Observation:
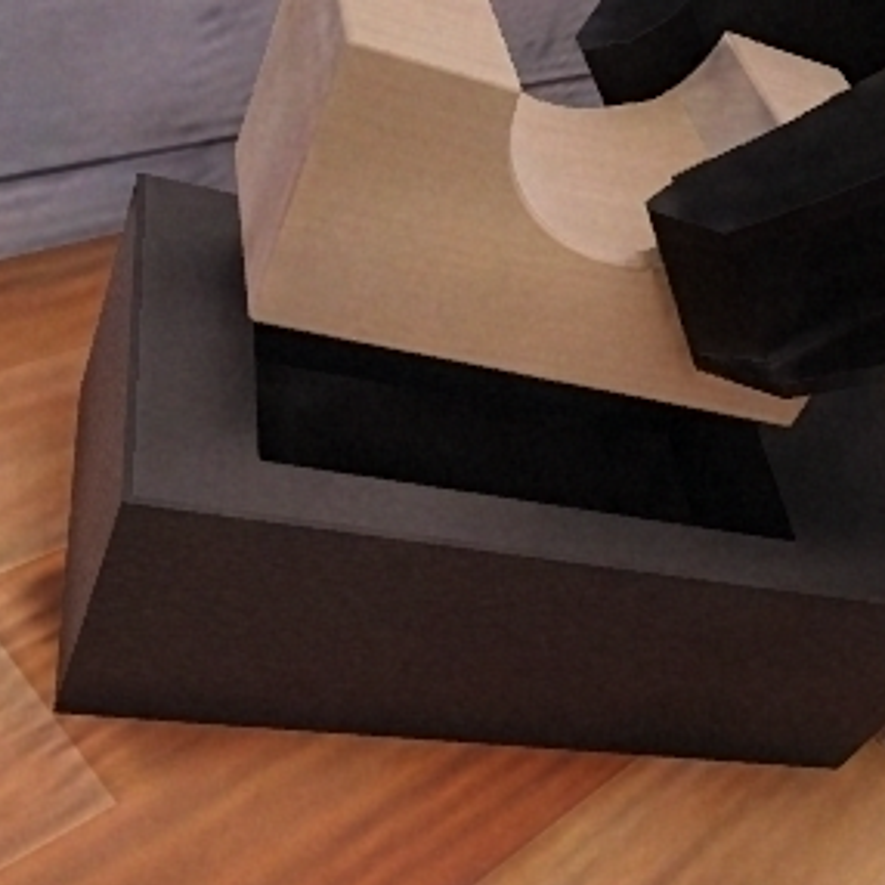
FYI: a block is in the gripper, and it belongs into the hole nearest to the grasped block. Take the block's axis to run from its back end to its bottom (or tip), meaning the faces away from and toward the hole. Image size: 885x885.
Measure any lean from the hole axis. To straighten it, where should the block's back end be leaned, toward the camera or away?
It should be leaned toward the camera.
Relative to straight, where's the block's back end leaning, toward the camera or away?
It's leaning away from the camera.
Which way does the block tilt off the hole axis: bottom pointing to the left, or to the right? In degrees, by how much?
Right, 2°
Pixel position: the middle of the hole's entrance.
x=528, y=395
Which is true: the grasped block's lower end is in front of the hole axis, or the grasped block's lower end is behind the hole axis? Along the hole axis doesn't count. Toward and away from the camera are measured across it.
In front
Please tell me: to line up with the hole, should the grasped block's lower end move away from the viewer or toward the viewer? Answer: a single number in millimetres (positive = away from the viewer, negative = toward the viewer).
3
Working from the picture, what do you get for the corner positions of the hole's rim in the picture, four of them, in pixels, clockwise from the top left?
x=251, y=244, x=728, y=347, x=796, y=542, x=258, y=460
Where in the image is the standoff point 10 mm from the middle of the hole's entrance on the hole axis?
x=563, y=335
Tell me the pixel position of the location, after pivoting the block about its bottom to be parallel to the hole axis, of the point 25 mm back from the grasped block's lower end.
x=616, y=106
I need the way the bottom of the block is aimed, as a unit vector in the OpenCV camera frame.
[-0.40, 0.71, 0.58]
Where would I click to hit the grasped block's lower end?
x=516, y=293
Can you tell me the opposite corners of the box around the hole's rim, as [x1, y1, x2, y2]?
[251, 244, 796, 542]
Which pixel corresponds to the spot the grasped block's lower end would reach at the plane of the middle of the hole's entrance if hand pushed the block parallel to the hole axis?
x=470, y=379
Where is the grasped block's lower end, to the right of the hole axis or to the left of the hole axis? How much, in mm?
Left, 7 mm
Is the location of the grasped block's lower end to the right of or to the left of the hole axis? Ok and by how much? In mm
Left, 7 mm
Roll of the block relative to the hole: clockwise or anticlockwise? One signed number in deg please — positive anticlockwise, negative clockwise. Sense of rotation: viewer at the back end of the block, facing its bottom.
1
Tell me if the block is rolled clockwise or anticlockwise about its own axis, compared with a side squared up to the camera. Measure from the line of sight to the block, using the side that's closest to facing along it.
Anticlockwise
